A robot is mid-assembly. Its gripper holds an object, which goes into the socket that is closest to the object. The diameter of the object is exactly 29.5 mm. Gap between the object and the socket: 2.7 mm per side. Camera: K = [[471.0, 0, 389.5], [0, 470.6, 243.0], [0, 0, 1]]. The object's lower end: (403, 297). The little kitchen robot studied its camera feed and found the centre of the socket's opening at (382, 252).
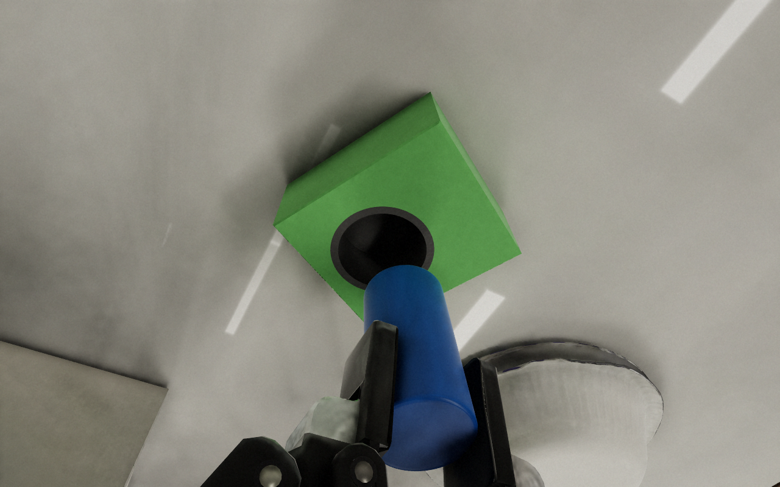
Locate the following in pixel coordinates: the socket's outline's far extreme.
(384, 286)
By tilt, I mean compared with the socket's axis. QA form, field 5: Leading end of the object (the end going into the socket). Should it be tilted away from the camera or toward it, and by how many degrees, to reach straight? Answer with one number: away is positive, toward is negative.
-3°
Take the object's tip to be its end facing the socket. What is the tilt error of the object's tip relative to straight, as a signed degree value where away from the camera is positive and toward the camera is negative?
+3°
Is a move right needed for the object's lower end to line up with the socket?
no
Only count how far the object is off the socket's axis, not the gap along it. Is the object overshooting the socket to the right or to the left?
right
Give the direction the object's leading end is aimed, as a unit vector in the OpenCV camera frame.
[-0.05, -0.50, 0.87]
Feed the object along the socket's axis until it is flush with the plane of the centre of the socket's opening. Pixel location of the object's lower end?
(401, 266)
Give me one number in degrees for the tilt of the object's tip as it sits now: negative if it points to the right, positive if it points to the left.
+2°
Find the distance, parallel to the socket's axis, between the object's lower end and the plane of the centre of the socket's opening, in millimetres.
19 mm
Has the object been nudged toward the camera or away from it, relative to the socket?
Away from it
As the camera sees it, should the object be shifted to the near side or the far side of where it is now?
the near side
